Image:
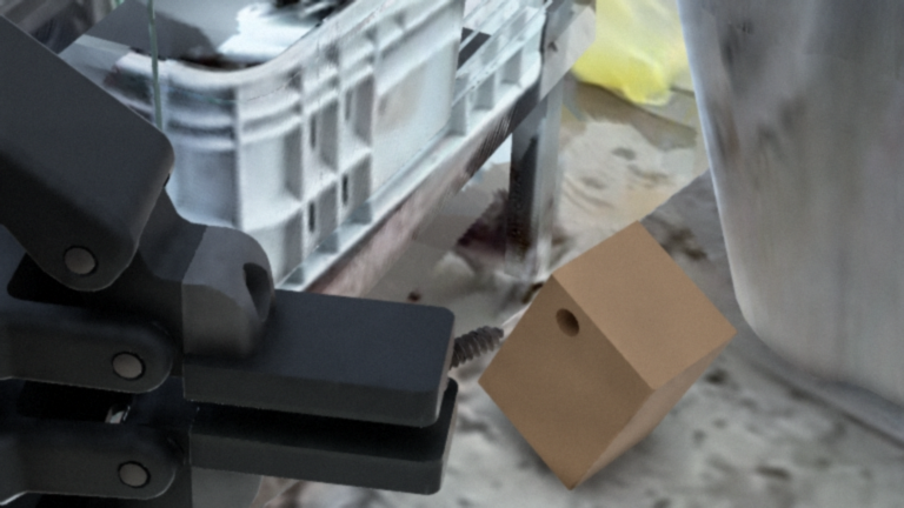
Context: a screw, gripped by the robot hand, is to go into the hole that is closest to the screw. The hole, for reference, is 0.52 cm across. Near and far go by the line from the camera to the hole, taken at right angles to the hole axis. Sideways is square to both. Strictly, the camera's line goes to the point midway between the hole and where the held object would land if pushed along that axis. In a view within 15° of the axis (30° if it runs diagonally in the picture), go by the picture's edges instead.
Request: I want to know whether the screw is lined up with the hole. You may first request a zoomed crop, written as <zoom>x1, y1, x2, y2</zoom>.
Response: <zoom>410, 160, 640, 390</zoom>
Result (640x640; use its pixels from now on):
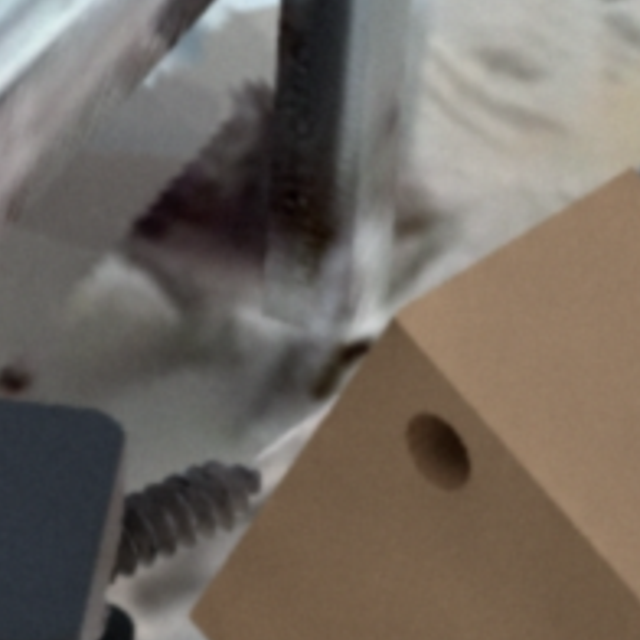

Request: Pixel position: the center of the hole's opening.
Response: (438, 452)

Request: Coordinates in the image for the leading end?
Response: (256, 478)

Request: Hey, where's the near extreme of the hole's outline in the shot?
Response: (460, 437)

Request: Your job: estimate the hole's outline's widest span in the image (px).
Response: 86

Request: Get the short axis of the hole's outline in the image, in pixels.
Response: 52

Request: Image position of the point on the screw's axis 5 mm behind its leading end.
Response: (187, 509)

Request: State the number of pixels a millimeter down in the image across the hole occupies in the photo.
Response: 16.6

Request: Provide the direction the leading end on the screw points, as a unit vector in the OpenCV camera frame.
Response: [0.79, -0.33, 0.51]

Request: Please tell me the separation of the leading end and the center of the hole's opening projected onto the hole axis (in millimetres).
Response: 18.8

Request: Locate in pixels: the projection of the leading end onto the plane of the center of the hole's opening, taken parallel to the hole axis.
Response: (476, 340)

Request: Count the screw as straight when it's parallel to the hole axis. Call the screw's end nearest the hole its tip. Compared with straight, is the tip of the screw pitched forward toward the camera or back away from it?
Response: The tip is pitched forward toward the camera.

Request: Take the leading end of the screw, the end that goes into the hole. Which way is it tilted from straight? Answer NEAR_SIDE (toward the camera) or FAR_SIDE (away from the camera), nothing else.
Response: NEAR_SIDE

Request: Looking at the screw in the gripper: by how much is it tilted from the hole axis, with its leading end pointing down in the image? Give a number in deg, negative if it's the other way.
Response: 7

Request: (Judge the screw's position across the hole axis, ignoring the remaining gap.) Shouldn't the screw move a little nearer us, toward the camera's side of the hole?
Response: No

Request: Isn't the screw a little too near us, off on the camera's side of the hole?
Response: Yes
